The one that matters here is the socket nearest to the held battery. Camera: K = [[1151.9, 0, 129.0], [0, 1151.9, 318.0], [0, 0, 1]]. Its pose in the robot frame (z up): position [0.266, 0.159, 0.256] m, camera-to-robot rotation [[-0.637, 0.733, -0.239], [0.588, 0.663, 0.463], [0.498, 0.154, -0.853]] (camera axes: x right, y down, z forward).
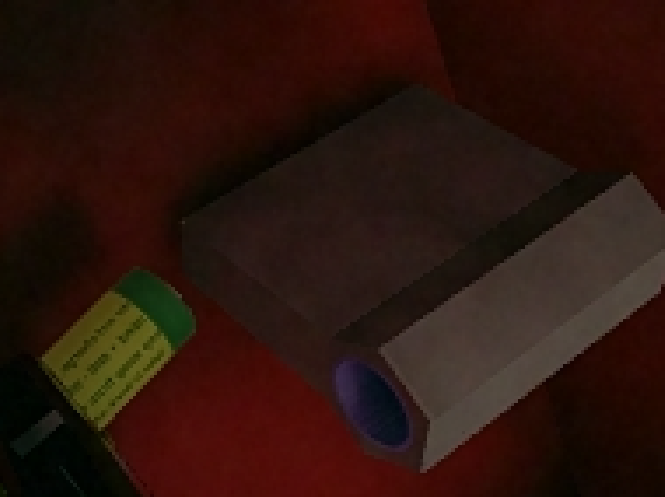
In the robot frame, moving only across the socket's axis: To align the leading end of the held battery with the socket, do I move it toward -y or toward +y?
+y
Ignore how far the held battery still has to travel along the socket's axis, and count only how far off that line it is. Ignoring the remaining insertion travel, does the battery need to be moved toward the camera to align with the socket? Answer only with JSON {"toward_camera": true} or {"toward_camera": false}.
{"toward_camera": true}
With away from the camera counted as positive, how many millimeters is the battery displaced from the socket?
3 mm
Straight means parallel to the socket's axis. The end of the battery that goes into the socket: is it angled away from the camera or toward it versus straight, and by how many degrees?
Toward the camera, 10°
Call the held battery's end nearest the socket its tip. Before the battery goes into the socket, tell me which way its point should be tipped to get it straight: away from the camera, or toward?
Away
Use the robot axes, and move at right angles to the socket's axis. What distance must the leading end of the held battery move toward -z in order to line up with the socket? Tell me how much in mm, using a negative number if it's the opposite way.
-14
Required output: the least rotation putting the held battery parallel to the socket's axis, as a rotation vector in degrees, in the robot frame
[-1, -2, -16]
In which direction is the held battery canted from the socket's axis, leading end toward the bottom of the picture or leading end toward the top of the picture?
Up
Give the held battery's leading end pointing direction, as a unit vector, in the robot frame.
[-1.00, 0.04, 0.04]
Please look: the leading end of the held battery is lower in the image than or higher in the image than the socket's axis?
Higher
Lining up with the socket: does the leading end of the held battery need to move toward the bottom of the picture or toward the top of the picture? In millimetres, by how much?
Down, 23 mm
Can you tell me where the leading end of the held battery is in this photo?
[171, 291]
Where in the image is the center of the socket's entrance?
[371, 403]
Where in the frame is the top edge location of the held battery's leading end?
[139, 260]
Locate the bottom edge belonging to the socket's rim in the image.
[399, 445]
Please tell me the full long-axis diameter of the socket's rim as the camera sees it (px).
101 px
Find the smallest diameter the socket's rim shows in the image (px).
49 px
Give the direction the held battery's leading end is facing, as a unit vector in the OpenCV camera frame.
[0.68, -0.69, 0.22]
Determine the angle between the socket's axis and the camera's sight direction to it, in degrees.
60°
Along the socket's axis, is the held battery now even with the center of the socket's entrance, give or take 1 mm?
No
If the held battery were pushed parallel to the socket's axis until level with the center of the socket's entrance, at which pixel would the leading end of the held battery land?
[246, 245]
